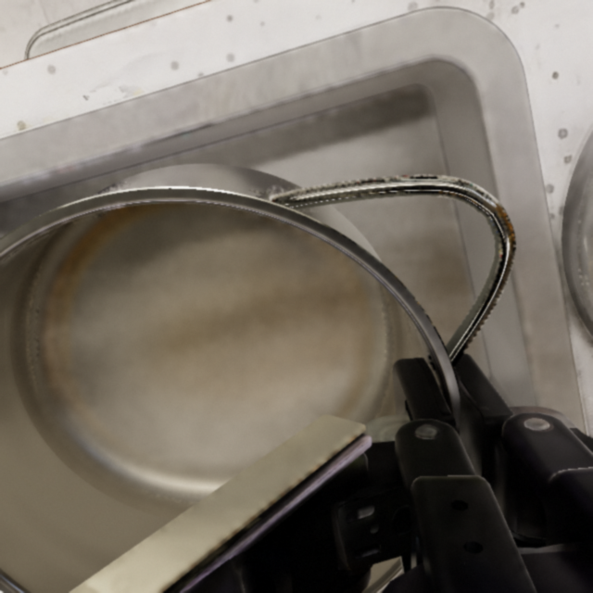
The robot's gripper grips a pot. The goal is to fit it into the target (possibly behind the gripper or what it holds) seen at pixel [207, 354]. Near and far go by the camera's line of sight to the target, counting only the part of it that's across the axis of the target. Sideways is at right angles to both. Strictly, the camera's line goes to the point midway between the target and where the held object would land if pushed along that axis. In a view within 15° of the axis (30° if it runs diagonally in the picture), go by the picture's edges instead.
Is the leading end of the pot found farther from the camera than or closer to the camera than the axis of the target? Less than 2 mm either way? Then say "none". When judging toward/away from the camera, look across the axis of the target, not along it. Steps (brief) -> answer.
Leading end at (215, 343), target at (207, 354)
Gap along the axis ≈ 29.8 mm
Pushed straight in, it lands at (233, 311)
Its miss has a component of 50.0 px closer to the camera
Scale that way ≈ 2.47 px/mm
Offset = 50.0 / 2.47 = 20.2 mm
Final answer: closer

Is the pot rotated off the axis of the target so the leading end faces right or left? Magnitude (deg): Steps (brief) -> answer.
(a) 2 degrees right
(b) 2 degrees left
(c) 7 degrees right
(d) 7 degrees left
Leading end at (215, 343)
50 mm back along its center line: (196, 430)
If it were straight, that would be at (172, 421)
The difference has a component of 25.3 px right
At about 4.0 px/mm, that's 25.3 / 4.0 = 6.3 mm
Its rear end leans asin(6.3 / 50) = 7° that way, so its leading end points left
Final answer: d
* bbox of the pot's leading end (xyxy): [50, 182, 377, 476]
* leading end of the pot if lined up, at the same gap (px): (187, 390)
